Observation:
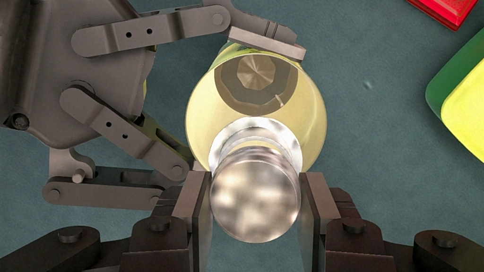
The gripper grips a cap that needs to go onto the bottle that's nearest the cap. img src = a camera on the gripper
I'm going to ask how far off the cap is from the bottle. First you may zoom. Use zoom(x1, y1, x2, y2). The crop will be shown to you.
zoom(170, 90, 320, 240)
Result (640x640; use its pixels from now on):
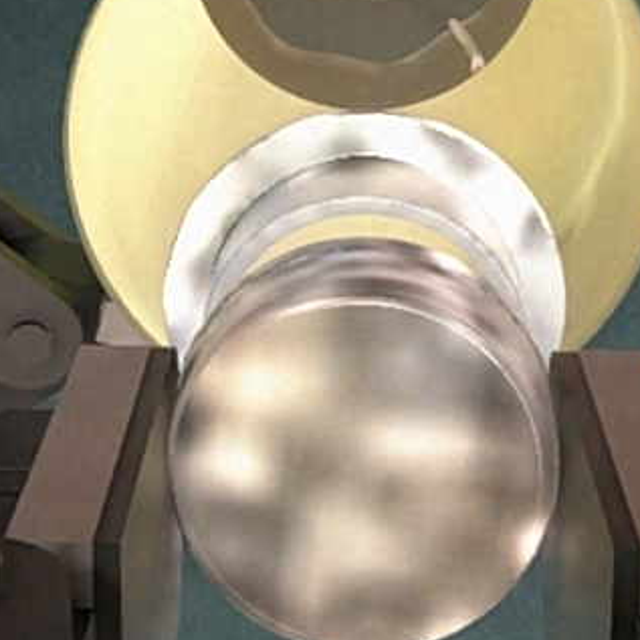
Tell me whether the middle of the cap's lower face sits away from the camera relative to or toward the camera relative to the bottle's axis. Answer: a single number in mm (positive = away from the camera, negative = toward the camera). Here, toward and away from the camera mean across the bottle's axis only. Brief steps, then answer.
Leading end at (363, 419), bottle at (364, 354)
Gap along the axis ≈ 3.5 mm
Pushed straight on, it lands at (363, 402)
Its miss has a component of 47.7 px away from the camera
Scale that way ≈ 12.44 px/mm
Offset = 47.7 / 12.44 = 3.8 mm
Answer: 3.8
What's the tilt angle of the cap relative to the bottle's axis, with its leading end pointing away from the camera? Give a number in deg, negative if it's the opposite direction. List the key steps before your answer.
If it were straight, the cap would be seen about 22° from end-on
It's seen about 18° from end-on
Its back end leans 22 - 18 = 4° toward the camera, so its leading end points away from the camera
Answer: 4
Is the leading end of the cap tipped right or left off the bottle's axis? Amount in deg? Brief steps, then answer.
Leading end at (363, 419)
10 mm back along its center line: (363, 463)
If it were straight, that would be at (364, 473)
The difference has a component of 1.3 px left
At about 14.37 px/mm, that's 1.3 / 14.37 = 0.1 mm
Its back end leans asin(0.1 / 10) = 1° that way, so its leading end points right
Answer: Right, 1°
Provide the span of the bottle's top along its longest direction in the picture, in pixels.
330 px
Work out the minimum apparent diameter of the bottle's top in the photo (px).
309 px
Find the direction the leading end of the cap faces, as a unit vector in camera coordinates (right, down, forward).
[0.03, -0.21, 0.98]
